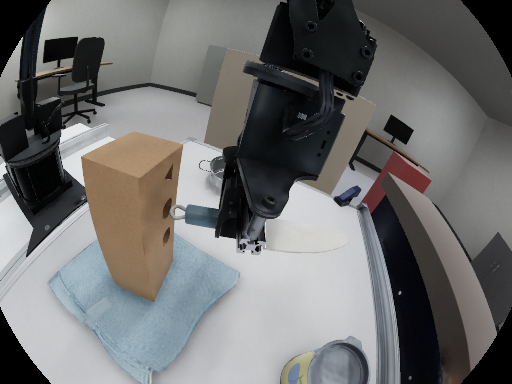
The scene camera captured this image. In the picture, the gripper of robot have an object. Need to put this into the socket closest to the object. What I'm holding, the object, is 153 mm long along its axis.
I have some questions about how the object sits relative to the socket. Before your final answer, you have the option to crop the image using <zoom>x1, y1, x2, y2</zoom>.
<zoom>130, 150, 230, 250</zoom>
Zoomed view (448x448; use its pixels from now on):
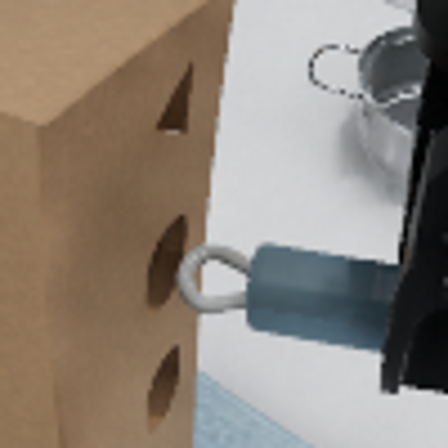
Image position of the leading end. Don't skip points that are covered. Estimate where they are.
[177, 270]
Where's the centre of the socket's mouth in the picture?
[166, 266]
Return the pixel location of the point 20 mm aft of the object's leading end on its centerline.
[295, 293]
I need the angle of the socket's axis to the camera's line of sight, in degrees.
72
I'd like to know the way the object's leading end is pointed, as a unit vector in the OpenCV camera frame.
[-0.96, -0.18, -0.21]
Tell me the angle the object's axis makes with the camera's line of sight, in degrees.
78
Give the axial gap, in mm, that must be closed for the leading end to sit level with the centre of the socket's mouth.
2.1 mm
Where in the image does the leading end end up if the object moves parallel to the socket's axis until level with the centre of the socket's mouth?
[166, 267]
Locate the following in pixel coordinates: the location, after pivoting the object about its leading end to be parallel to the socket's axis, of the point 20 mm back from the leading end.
[290, 309]
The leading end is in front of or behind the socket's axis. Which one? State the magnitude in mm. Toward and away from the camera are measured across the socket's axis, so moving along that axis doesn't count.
Hard to tell from this view: probably between 7.0 mm in front and 4.0 mm behind. A closer look or another angle would help.
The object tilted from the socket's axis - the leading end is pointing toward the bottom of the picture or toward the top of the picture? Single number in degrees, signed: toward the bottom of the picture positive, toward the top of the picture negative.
8
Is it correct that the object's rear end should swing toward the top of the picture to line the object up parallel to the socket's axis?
no
